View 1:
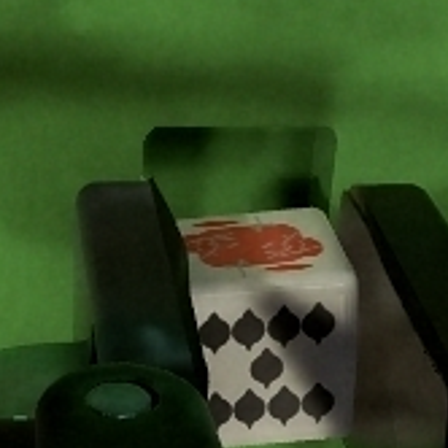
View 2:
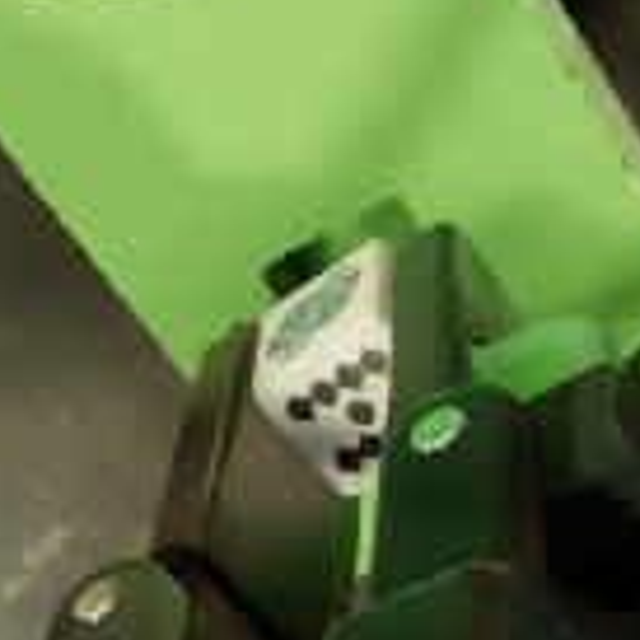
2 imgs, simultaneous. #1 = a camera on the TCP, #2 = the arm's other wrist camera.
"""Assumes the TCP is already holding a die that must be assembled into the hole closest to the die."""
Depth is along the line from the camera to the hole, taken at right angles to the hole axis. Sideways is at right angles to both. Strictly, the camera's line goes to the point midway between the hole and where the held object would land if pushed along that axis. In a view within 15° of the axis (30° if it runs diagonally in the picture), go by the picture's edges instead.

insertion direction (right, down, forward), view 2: [0.05, -0.53, 0.84]
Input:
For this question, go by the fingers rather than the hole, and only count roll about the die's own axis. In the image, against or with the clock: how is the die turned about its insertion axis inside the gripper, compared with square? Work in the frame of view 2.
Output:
against the clock
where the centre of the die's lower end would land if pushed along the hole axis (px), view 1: (219, 238)
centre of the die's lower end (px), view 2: (365, 326)
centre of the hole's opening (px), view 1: (233, 216)
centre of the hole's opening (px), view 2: (370, 295)
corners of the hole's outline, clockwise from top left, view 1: (142, 127), (338, 125), (320, 301), (133, 302)
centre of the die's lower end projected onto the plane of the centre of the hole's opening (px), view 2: (368, 274)
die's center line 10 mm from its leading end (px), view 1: (253, 337)
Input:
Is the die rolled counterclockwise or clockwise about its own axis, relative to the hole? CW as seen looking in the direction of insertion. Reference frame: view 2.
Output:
counterclockwise
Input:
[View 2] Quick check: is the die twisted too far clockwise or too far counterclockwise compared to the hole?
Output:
counterclockwise
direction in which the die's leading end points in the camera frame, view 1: [-0.02, -0.48, 0.88]
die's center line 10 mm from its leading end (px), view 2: (363, 377)
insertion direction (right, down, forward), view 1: [-0.02, -0.49, 0.87]
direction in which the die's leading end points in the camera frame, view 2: [0.05, -0.54, 0.84]
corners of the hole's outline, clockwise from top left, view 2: (255, 272), (397, 192), (483, 318), (345, 391)
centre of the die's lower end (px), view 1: (236, 289)
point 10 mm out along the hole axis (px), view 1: (249, 259)
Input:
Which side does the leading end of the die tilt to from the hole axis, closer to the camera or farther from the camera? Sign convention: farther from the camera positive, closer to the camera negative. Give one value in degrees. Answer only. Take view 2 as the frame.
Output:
-1
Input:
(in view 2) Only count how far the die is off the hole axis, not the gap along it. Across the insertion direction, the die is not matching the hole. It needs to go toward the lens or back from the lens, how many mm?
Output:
Back from the lens, 2.7 mm.
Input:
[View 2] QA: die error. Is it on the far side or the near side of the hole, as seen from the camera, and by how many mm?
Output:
Near side, 2.7 mm
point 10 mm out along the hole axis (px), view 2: (368, 340)
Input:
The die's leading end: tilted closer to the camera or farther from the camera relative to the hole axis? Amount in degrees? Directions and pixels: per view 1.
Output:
1° farther
